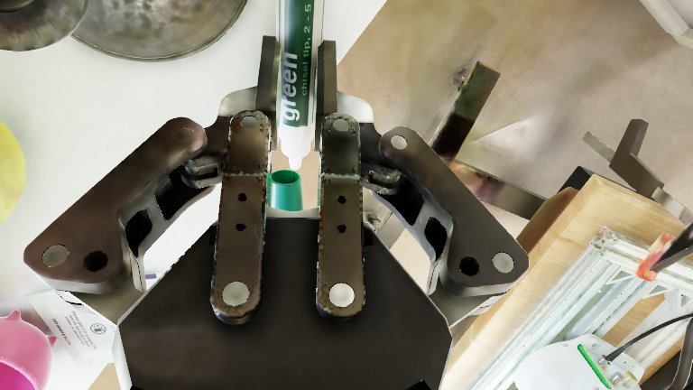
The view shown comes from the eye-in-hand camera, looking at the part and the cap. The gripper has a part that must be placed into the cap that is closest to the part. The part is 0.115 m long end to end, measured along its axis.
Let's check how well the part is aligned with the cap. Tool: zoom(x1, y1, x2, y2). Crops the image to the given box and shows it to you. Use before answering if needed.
zoom(240, 100, 340, 200)
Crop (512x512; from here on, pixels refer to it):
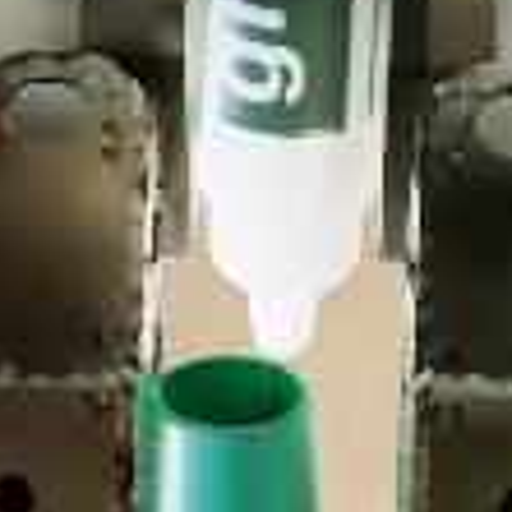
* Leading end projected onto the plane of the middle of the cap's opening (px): (280, 404)
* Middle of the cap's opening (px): (230, 391)
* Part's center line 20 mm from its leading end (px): (287, 180)
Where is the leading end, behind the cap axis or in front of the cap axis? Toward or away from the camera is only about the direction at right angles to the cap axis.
In front
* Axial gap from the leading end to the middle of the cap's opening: 5 mm
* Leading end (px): (281, 354)
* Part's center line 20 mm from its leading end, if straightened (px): (285, 152)
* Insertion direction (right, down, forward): [-0.07, 0.85, 0.53]
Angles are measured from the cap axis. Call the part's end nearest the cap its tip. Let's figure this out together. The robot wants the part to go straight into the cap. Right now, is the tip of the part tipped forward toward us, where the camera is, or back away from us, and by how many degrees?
Back away from us, 13 degrees.
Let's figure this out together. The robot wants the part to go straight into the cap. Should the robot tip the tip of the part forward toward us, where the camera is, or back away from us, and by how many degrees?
Forward toward us, 13 degrees.
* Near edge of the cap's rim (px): (229, 428)
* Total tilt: 13°
